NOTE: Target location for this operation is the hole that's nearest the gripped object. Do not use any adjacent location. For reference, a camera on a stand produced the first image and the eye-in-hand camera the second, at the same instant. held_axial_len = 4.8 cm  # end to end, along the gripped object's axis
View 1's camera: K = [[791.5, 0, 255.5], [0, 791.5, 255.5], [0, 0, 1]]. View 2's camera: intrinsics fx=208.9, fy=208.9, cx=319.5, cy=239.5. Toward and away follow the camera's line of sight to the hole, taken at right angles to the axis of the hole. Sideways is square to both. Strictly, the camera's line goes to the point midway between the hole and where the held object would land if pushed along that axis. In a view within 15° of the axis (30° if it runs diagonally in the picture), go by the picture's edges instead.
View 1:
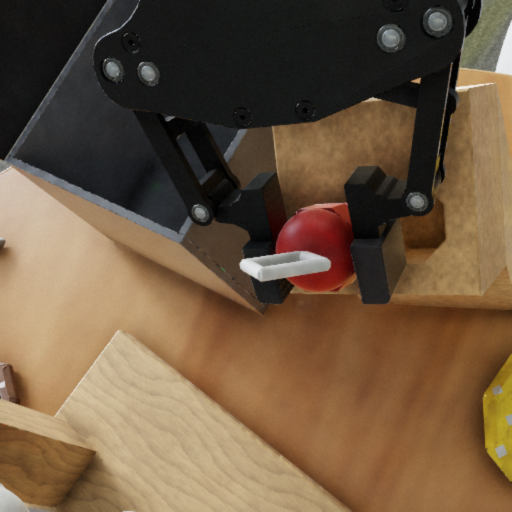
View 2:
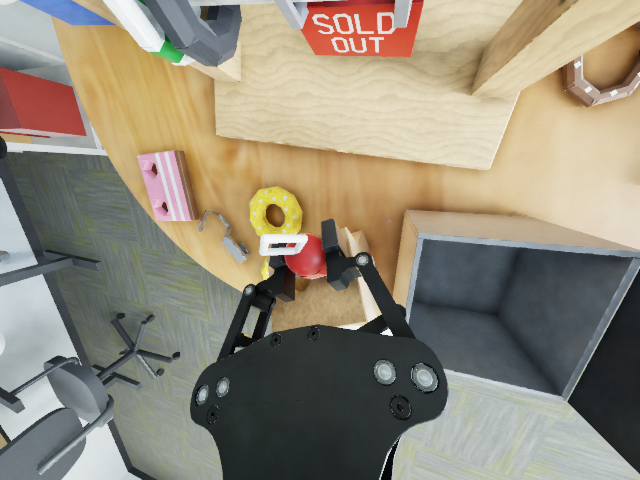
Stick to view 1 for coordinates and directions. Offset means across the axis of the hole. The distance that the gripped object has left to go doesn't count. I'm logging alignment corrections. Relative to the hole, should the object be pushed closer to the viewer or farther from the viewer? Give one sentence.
It should be pushed closer to the viewer.

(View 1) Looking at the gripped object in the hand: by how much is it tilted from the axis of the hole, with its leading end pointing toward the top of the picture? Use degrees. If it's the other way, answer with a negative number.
-2

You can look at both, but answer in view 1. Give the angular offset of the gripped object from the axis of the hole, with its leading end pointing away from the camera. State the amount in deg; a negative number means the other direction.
4

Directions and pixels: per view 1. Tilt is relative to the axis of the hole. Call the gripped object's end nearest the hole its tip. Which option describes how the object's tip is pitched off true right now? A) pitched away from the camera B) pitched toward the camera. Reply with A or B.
A
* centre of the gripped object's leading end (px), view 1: [334, 243]
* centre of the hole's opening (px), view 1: [402, 222]
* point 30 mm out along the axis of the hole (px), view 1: [365, 246]
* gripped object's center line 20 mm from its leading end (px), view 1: [307, 254]
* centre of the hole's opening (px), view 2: [295, 273]
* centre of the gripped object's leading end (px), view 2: [316, 258]
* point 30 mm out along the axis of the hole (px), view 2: [267, 264]
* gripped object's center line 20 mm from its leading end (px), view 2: [299, 252]
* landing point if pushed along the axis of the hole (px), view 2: [320, 261]
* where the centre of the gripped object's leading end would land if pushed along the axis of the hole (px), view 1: [344, 237]

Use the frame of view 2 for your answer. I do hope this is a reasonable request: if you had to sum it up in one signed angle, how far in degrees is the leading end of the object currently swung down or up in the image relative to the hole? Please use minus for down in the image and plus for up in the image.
+4°

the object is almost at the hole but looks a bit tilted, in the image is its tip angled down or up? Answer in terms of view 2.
its tip is angled up.
